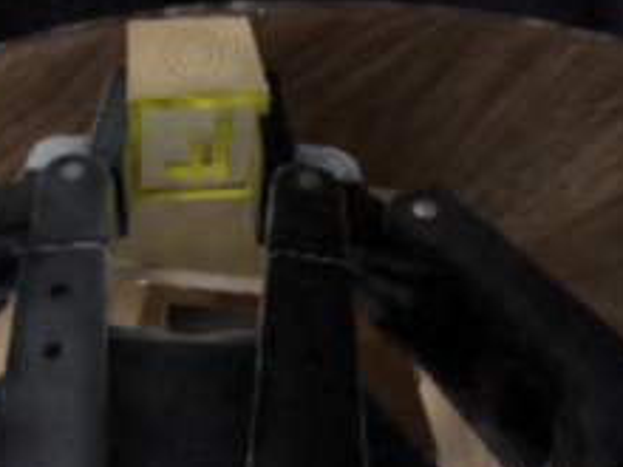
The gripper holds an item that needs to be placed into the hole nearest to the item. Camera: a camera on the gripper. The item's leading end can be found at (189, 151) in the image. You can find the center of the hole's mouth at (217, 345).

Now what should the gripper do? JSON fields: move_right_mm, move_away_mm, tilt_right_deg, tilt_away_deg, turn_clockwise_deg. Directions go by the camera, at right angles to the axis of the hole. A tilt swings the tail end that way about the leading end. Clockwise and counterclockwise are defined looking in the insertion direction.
{"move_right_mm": 9.3, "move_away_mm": 5.0, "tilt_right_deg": 0, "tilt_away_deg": 23, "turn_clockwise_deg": 12}

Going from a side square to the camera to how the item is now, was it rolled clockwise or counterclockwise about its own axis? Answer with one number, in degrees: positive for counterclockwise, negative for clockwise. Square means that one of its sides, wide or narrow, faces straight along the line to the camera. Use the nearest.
5

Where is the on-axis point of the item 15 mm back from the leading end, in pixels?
(189, 103)

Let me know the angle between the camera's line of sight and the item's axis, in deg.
47

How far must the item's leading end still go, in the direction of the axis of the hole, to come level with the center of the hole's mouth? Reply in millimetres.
56 mm

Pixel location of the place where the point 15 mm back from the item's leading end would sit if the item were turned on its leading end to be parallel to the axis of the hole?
(191, 92)

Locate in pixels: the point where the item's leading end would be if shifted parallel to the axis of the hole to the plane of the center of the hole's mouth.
(182, 355)

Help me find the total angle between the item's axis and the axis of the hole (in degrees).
23
